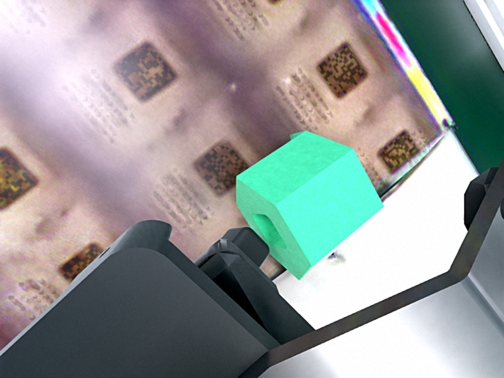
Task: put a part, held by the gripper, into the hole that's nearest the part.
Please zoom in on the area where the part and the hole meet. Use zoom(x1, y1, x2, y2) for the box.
zoom(210, 170, 310, 270)
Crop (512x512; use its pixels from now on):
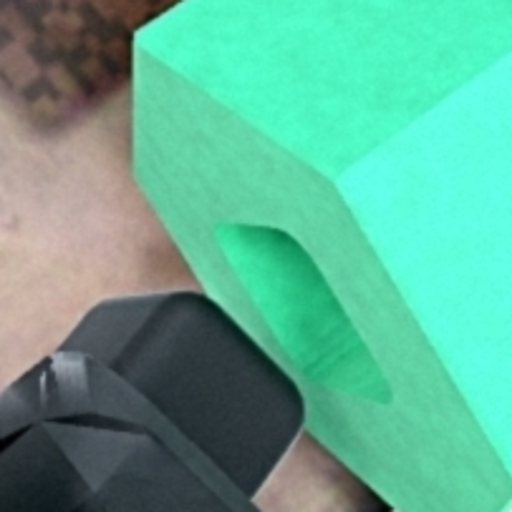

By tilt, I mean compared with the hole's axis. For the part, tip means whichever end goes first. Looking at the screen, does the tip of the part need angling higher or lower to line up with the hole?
Lower

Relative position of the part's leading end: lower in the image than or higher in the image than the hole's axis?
Higher

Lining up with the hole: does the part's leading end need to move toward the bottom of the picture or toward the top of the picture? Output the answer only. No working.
Down

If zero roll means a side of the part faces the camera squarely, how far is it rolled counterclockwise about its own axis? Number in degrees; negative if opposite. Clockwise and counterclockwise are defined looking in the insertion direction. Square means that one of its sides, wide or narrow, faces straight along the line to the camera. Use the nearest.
-21

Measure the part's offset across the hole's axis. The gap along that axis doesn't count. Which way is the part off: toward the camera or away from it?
Away from the camera, 5.3 mm.

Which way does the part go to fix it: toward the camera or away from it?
Toward the camera, 5.3 mm.

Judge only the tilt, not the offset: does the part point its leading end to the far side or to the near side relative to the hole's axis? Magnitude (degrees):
7 degrees to the far side

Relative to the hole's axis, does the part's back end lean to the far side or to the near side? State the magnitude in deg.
7 degrees to the near side
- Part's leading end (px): (212, 341)
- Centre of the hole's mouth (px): (298, 310)
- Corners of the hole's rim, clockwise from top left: (203, 220), (295, 229), (406, 411), (302, 379)
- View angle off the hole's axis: 74 degrees
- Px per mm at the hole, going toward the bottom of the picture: 10.6
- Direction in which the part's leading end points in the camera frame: [0.58, -0.69, 0.44]
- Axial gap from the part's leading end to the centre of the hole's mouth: 7.3 mm
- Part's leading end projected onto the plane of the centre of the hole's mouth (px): (271, 298)
